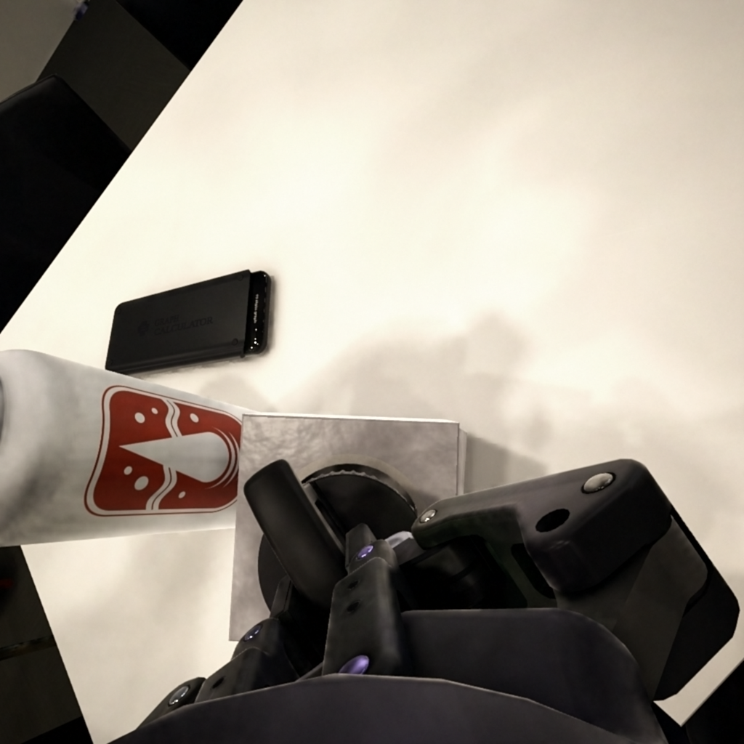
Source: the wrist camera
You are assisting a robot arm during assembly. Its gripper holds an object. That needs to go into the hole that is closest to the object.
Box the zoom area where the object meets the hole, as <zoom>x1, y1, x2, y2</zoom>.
<zoom>200, 350, 530, 680</zoom>
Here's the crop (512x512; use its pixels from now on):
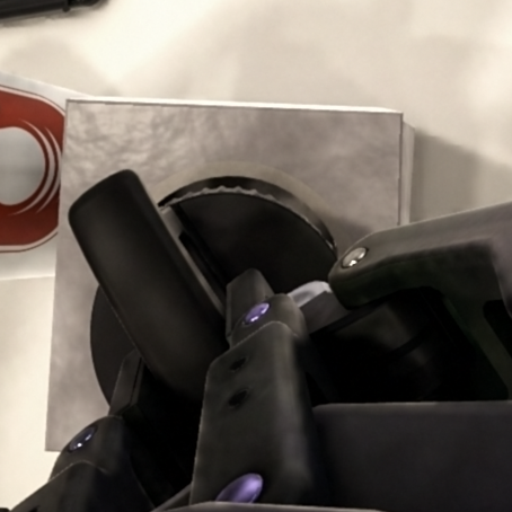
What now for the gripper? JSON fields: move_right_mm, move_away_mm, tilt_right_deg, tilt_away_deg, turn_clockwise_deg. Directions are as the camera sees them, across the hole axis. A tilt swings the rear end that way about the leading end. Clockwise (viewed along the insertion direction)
{"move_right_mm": 0.9, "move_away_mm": 0.8, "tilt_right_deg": -2, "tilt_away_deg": 4, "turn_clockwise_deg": 0}
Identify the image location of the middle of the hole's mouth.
(230, 293)
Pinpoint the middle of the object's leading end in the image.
(225, 306)
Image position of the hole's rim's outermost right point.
(345, 314)
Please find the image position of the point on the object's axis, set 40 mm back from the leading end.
(223, 350)
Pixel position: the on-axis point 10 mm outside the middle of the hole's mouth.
(229, 303)
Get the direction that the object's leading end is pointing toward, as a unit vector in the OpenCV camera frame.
[-0.05, 0.13, 0.99]
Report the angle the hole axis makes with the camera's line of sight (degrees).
16.7 deg
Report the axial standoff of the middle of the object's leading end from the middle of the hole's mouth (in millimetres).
15.3 mm
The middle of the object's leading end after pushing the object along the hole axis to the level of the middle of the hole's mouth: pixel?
(228, 290)
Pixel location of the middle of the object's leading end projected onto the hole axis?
(228, 309)
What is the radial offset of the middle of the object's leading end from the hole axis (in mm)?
1.2 mm
